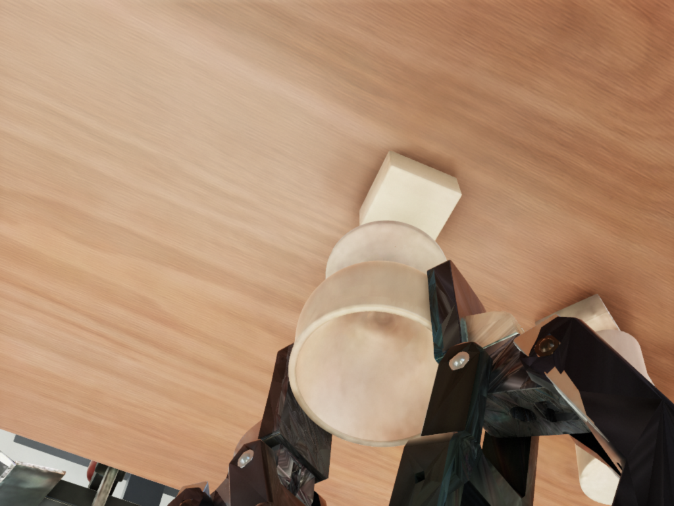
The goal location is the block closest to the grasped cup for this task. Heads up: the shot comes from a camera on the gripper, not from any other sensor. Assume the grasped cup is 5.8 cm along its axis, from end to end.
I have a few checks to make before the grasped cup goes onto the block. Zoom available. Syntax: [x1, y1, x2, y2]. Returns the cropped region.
[180, 50, 580, 450]
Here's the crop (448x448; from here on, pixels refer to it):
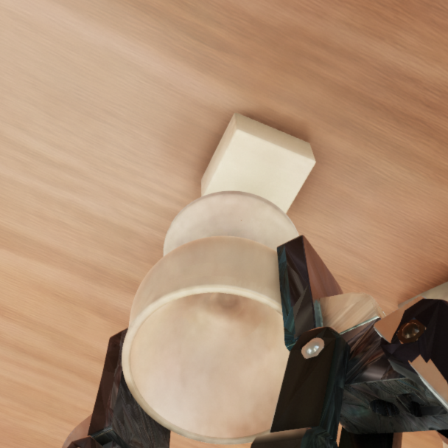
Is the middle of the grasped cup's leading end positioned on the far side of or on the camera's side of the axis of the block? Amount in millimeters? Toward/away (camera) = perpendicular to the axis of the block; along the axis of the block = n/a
6 mm to the far side
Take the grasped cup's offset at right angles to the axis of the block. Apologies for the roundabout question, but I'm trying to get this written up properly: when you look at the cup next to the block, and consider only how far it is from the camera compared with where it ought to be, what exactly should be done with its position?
Move it closer to the camera
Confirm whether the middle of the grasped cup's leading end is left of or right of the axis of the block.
left
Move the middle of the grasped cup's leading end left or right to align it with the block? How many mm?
10 mm right
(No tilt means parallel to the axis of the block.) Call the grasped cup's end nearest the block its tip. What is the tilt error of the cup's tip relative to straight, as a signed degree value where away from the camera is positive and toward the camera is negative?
+6°
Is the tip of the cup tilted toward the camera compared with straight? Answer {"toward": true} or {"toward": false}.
{"toward": false}
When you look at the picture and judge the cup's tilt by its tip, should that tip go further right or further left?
The tip should go further left.
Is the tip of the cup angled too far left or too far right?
Too far right
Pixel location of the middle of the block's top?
(257, 181)
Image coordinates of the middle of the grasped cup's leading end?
(232, 251)
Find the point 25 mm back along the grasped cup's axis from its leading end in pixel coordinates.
(227, 295)
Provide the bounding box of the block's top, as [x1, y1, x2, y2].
[200, 128, 317, 230]
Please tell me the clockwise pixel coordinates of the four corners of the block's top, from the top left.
(236, 128), (317, 161), (277, 230), (200, 200)
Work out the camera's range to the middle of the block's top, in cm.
24.1 cm
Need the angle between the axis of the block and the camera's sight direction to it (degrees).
29
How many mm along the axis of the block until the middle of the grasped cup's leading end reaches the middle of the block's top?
31 mm
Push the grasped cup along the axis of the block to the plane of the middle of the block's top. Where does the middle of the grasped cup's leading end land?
(229, 201)
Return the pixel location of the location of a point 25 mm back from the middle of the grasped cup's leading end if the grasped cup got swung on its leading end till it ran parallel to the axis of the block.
(235, 302)
